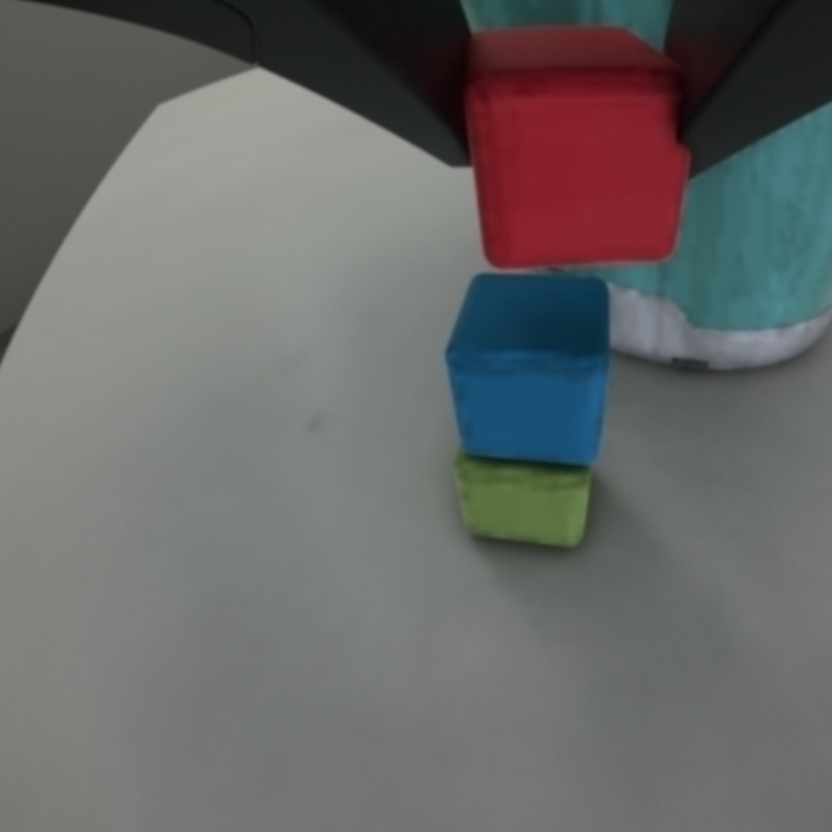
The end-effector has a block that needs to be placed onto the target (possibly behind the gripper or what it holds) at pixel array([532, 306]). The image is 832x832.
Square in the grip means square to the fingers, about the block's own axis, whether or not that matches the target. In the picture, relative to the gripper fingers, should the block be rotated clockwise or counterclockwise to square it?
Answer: It should be rotated clockwise.
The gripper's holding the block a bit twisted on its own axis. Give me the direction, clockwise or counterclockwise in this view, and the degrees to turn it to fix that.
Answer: Clockwise, 13.8°
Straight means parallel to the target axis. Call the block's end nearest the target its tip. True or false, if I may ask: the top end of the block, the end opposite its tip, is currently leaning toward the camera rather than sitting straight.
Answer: True
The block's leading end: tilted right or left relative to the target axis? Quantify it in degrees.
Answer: 1.3° left
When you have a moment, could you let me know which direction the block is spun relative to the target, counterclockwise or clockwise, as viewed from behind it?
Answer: Counterclockwise
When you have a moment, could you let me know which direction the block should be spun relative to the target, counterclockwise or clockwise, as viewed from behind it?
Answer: Clockwise
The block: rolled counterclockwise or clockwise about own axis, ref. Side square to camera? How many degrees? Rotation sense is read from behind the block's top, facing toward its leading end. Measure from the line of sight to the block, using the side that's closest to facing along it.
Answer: 10.9° counterclockwise
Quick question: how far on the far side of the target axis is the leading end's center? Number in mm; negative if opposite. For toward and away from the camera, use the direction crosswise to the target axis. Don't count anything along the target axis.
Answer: -3.6
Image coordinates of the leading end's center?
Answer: x=566, y=218
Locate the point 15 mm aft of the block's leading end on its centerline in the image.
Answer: x=566, y=123
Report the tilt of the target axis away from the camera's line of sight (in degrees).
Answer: 55.7
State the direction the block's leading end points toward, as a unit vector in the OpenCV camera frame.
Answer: [0.14, 0.56, 0.81]
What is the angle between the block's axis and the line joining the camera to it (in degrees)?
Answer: 58.2
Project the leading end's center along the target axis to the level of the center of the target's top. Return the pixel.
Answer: x=567, y=319
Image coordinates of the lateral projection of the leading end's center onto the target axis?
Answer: x=526, y=209
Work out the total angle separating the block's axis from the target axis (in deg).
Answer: 7.1
